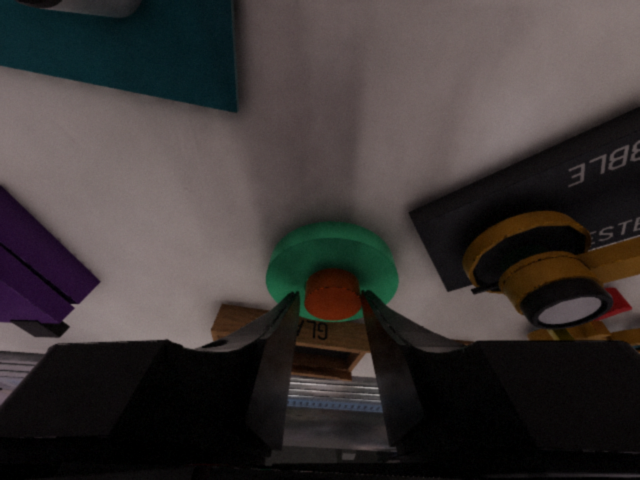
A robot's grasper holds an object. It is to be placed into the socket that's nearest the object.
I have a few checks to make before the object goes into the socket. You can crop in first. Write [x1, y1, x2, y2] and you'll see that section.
[280, 230, 380, 330]
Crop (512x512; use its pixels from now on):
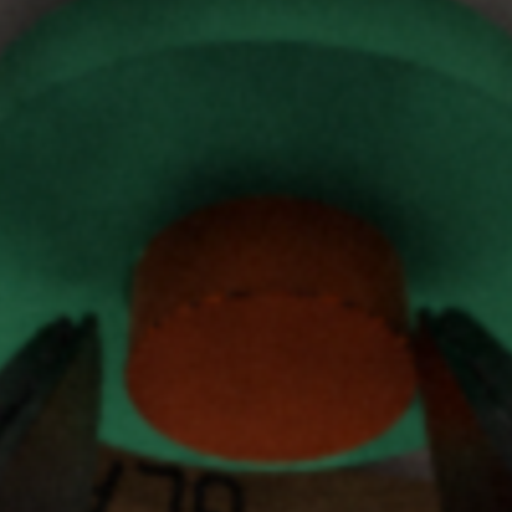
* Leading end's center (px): [268, 288]
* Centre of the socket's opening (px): [262, 298]
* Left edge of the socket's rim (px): [124, 297]
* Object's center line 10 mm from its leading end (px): [270, 351]
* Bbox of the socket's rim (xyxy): [123, 206, 402, 378]
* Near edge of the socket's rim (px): [261, 205]
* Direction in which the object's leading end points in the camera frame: [0.02, -0.64, 0.77]
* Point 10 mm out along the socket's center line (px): [262, 362]

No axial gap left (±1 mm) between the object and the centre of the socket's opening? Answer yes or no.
Yes
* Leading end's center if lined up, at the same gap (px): [262, 303]
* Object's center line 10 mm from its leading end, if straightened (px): [269, 352]
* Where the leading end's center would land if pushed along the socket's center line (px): [268, 283]

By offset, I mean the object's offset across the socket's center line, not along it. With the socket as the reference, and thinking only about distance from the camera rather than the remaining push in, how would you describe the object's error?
Closer to the camera than the target

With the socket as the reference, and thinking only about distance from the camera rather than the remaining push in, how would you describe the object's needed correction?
Further from the camera
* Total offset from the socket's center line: 3.3 mm
